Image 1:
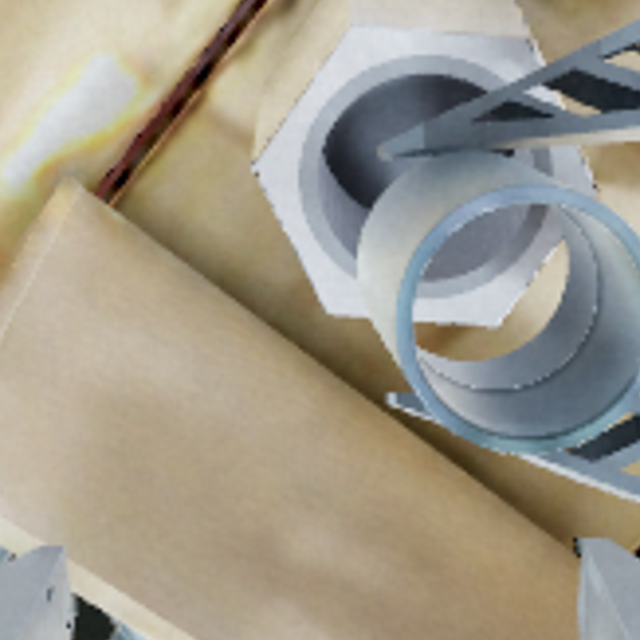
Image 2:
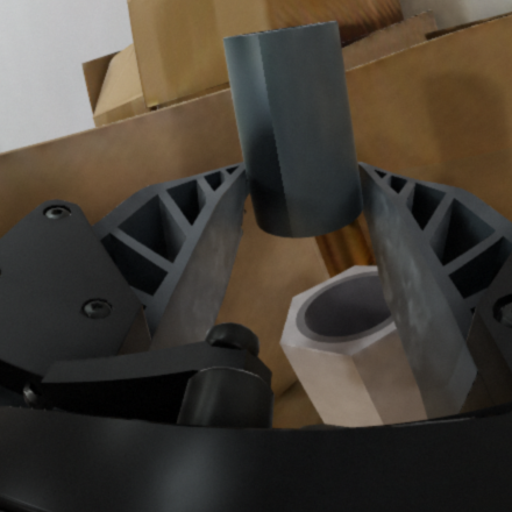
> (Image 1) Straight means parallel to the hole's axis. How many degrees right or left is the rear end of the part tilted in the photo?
6° right.
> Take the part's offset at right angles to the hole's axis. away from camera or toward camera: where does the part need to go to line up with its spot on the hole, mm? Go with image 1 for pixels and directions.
toward camera, 1.8 mm
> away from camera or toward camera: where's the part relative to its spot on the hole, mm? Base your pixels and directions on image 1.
away from camera, 1.8 mm
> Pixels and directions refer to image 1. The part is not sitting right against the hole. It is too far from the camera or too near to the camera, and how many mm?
Too far from the camera, by 1.8 mm.
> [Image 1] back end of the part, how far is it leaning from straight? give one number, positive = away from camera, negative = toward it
-10°
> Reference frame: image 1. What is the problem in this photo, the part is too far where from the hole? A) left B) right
B
